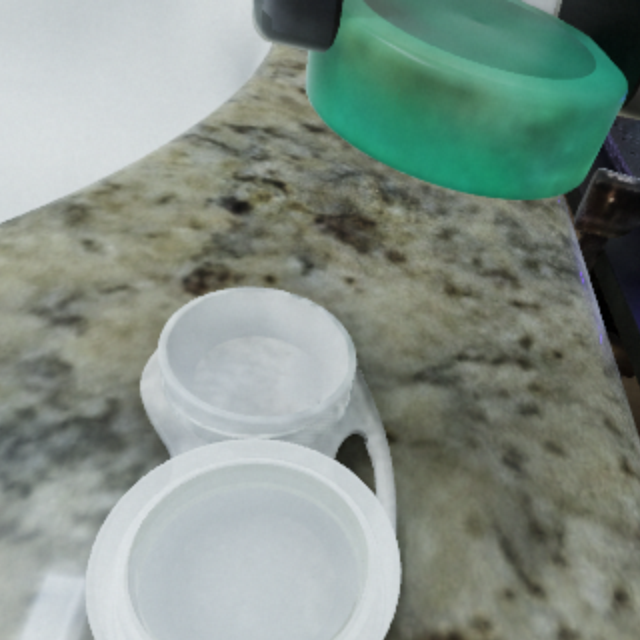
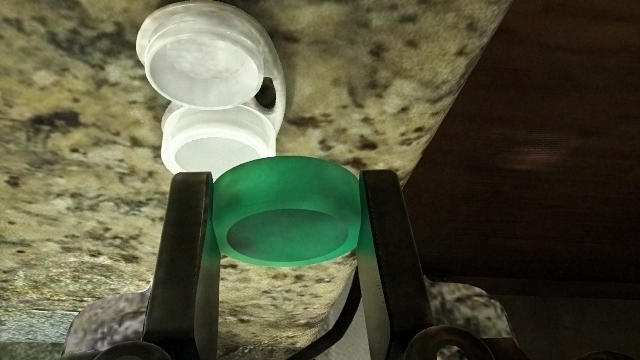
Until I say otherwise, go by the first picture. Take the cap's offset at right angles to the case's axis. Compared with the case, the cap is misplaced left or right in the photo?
Right
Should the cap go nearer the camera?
Yes
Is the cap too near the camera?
No
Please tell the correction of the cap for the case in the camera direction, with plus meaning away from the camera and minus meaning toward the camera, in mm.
-5.0 mm
